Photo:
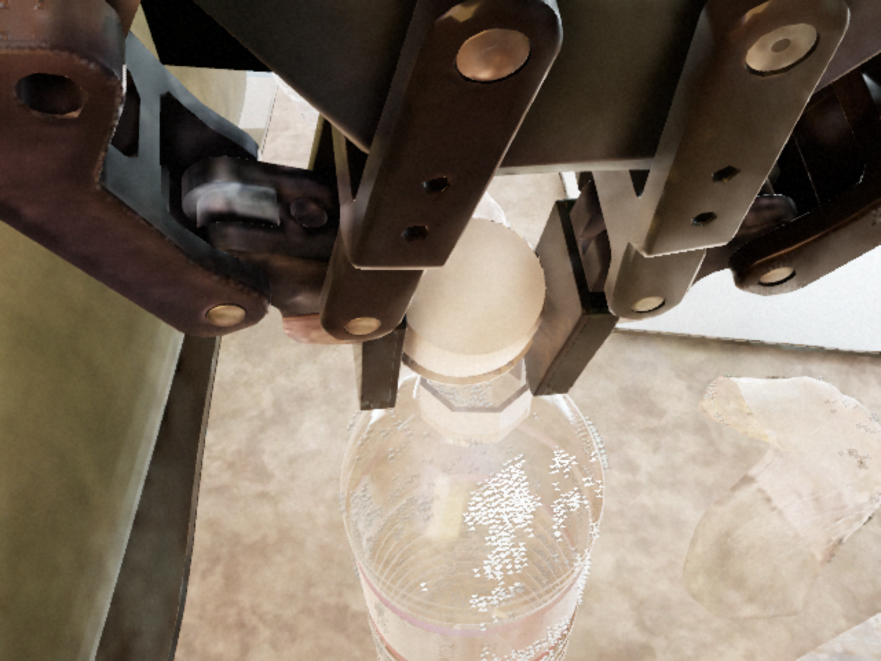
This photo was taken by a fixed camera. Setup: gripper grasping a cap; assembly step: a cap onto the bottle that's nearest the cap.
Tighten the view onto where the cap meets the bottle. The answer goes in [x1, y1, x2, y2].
[310, 250, 580, 520]
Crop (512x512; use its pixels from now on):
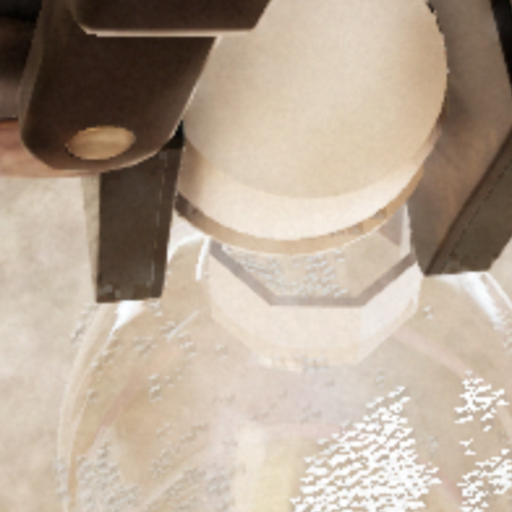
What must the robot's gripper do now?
Swing the cap's back end 5° left and 20° to the far side, pivoting on its bottom. Shift the cap 3.7 mm right and 1.2 mm to the far side. Then guide it straight on.
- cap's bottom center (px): (284, 115)
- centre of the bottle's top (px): (316, 219)
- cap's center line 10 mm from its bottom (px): (292, 77)
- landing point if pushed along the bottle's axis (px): (282, 227)
